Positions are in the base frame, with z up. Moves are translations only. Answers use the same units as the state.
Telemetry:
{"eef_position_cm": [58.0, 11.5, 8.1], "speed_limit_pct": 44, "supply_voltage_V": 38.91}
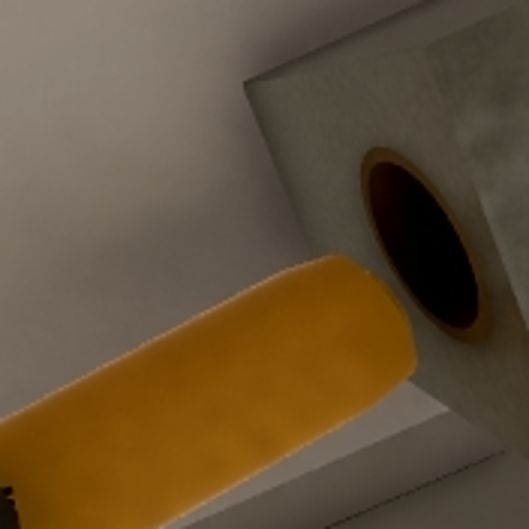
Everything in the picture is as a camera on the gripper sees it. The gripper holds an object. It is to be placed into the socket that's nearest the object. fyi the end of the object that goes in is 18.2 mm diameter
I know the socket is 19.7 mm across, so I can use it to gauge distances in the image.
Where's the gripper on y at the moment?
11.5
